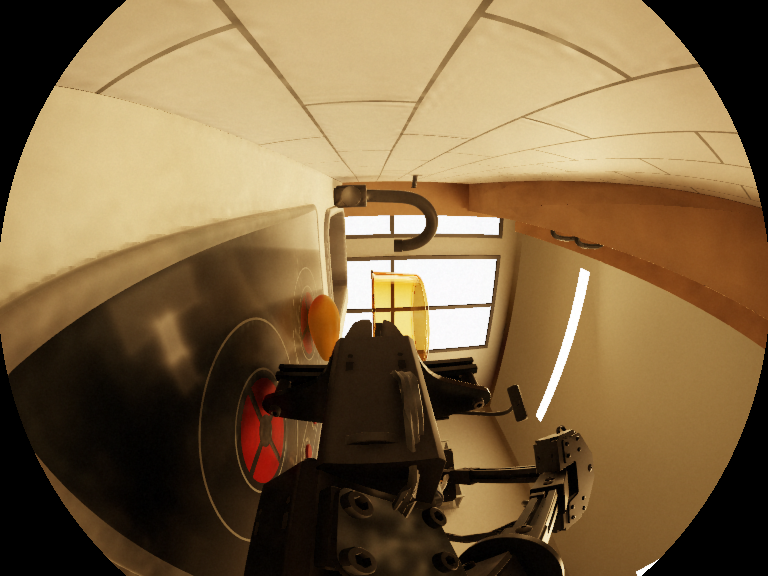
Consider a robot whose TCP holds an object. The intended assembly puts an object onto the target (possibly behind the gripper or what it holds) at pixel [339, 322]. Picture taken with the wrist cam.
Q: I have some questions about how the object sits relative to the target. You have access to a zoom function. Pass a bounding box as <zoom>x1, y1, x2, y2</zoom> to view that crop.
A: <zoom>300, 230, 480, 410</zoom>
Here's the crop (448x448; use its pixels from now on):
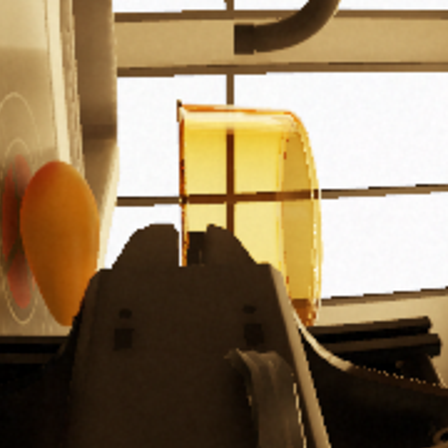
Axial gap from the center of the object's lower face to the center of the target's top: 26.5 mm
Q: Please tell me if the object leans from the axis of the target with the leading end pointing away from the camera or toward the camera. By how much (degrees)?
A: 0 degrees
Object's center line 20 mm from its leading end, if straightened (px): [243, 230]
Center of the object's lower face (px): [180, 232]
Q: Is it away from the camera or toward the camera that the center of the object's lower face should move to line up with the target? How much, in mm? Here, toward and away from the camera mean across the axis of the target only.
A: Can't tell exactly from this view: probably between 10.0 mm toward and 18.0 mm away. A closer look or another angle would help.
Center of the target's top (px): [98, 230]
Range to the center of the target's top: 21.6 cm
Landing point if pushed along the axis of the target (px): [98, 235]
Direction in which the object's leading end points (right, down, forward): [-1.00, 0.03, -0.05]
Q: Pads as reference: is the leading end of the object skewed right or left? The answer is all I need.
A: Left
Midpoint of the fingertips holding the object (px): [184, 256]
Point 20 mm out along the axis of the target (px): [160, 228]
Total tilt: 0 degrees
